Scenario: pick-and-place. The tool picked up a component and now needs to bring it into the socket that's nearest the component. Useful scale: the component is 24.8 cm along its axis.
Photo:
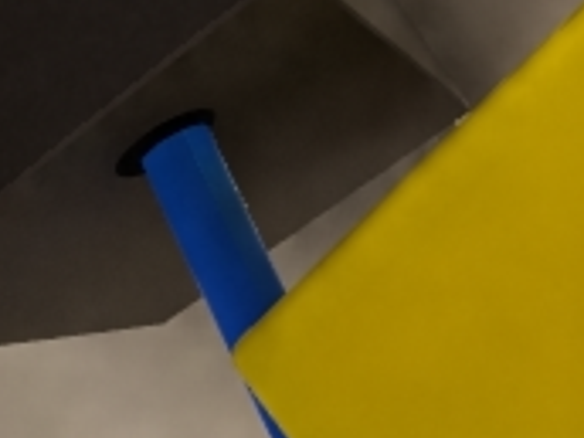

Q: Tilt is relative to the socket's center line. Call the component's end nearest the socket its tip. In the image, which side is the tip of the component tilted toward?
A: Right
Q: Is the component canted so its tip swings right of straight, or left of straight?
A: Right
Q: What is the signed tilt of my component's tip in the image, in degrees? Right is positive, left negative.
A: 5°
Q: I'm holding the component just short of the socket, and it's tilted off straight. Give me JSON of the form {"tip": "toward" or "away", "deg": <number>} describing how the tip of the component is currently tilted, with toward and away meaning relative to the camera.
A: {"tip": "toward", "deg": 4}
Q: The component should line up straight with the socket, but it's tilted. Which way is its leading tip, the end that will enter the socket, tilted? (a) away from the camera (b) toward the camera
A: b
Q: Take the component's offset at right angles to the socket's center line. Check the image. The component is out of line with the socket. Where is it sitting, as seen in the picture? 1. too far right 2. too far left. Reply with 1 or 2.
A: 1
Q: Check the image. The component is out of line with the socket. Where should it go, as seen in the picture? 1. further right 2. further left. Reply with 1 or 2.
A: 2
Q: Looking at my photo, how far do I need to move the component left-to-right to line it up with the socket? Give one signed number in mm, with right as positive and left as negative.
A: -0.8 mm
